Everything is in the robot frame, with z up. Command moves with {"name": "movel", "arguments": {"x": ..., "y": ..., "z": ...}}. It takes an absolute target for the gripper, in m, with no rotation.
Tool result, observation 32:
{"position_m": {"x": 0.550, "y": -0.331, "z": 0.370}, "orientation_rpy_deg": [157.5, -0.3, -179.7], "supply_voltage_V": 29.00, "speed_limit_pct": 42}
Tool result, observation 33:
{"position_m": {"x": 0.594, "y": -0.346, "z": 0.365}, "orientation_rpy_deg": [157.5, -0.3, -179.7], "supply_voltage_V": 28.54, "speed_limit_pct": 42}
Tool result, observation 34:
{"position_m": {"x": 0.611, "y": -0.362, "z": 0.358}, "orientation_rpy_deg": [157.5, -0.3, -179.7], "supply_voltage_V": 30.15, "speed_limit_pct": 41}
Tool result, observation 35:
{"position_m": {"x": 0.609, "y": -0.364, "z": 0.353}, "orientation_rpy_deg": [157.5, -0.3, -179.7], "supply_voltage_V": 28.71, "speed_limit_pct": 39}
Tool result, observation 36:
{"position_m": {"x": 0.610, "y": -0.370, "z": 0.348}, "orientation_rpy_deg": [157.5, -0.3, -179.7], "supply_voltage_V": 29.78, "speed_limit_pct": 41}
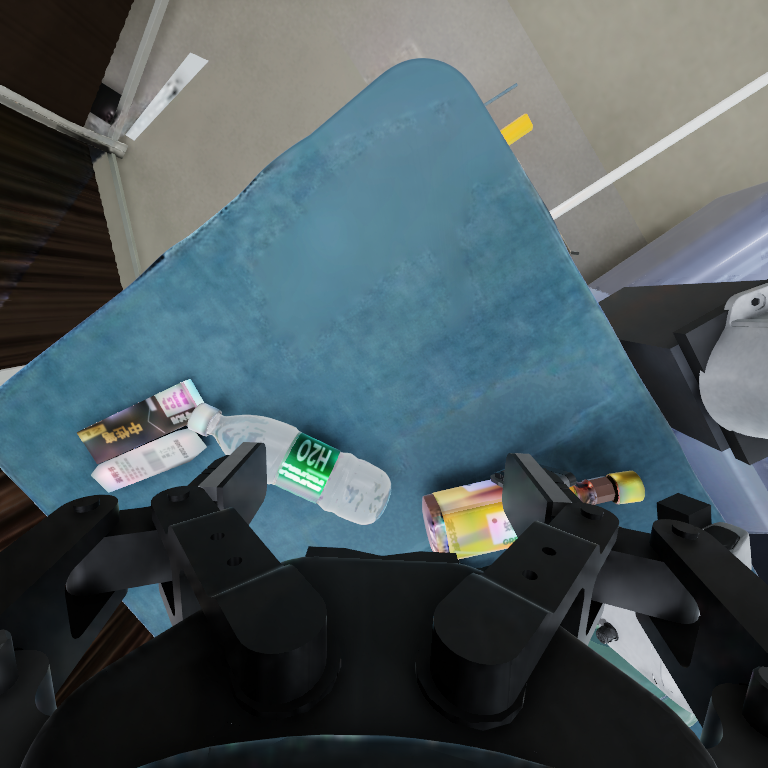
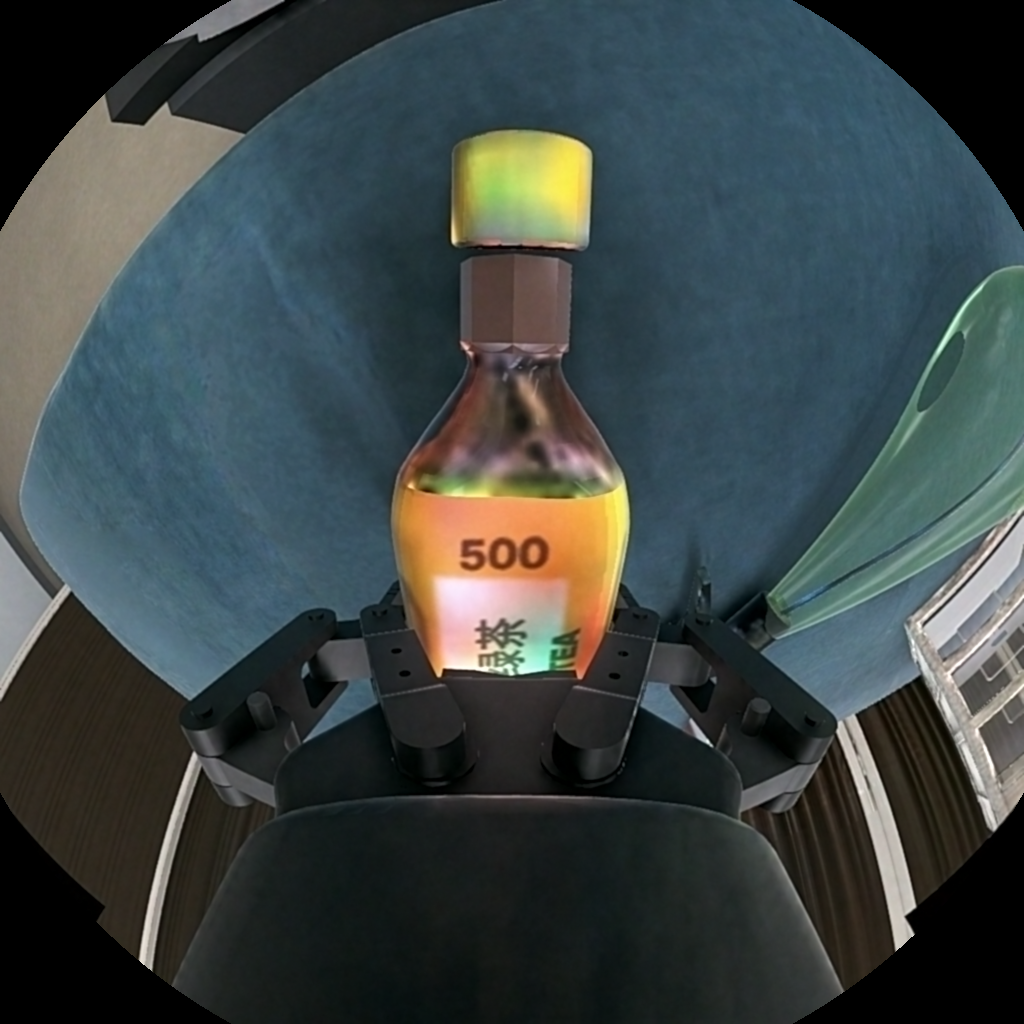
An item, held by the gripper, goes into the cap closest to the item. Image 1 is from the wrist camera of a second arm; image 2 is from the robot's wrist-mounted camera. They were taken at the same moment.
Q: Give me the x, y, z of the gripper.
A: {"x": 0.610, "y": -0.370, "z": 0.348}
